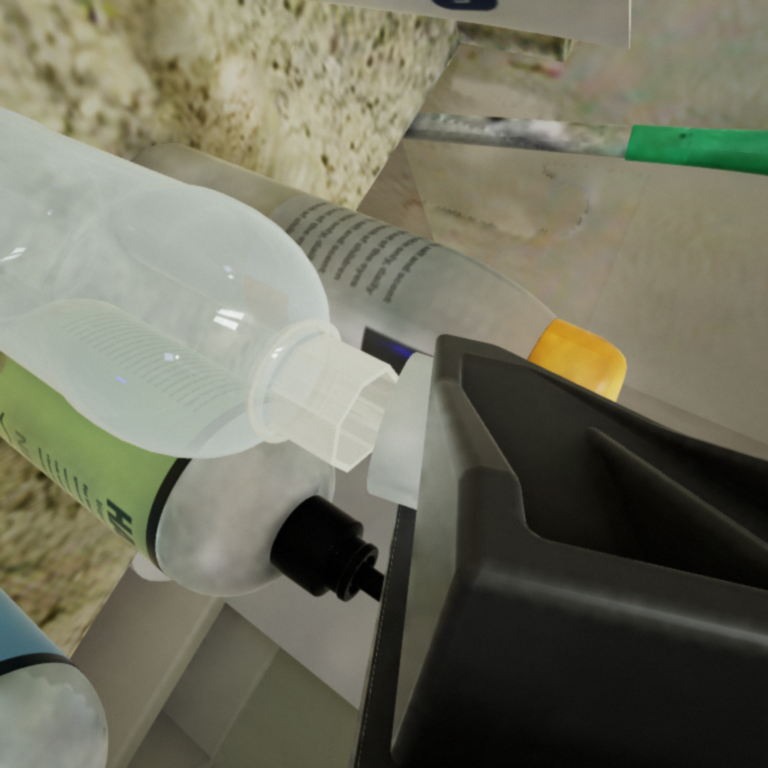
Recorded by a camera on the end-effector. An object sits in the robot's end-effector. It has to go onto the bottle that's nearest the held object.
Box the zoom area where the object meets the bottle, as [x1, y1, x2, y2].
[260, 300, 520, 560]
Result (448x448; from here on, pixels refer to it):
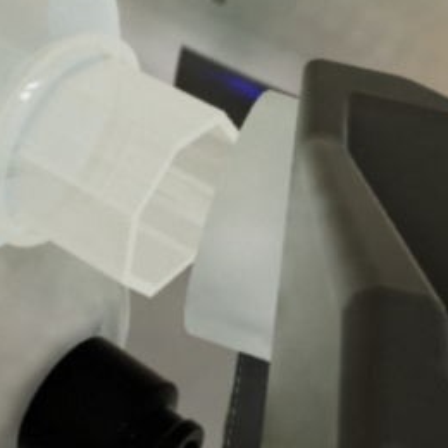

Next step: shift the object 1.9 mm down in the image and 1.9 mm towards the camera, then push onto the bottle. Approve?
Not yet. Swing the object's back end 9 degrees down in the image and 12 degrees towards the camera, pivoting on its leading end. Then make that move, and push it straight on.

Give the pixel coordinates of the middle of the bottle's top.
(186, 206)

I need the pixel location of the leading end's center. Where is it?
(230, 210)

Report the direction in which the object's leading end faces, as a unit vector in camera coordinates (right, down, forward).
[-0.93, -0.30, 0.19]

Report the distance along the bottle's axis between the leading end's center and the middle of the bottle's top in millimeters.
4.3 mm

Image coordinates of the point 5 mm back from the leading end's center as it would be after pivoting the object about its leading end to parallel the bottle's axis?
(267, 230)

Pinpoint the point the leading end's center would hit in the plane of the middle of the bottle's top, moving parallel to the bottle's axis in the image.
(199, 194)
